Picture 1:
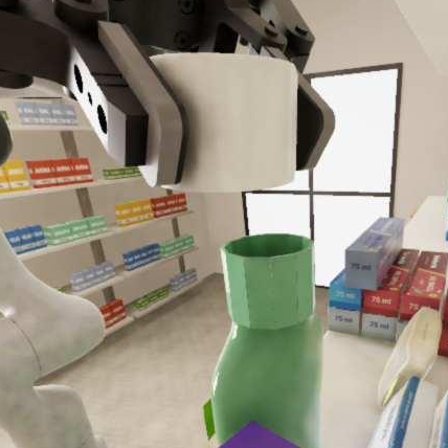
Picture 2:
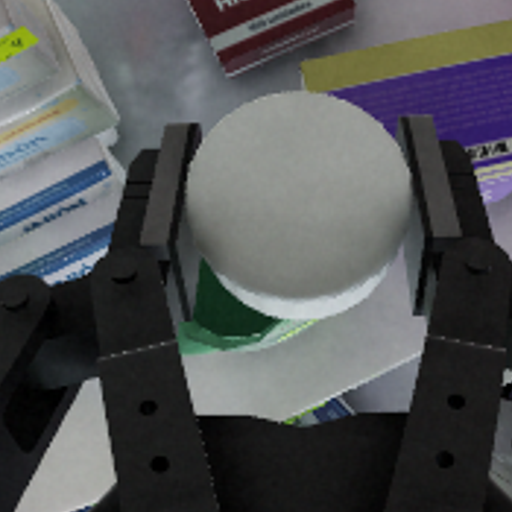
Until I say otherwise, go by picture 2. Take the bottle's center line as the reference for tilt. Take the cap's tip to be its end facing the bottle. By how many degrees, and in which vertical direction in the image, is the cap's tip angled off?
5° down

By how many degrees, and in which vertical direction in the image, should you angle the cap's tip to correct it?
5° up

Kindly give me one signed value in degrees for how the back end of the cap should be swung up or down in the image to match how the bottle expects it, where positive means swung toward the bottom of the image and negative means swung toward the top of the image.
+5°

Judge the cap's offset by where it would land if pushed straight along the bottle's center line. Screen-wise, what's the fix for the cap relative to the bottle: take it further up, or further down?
Take it further down on the screen.

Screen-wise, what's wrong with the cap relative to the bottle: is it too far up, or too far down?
It's too far up on the screen.

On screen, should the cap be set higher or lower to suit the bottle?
lower

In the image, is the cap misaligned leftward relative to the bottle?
No

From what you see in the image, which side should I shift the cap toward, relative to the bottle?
The left
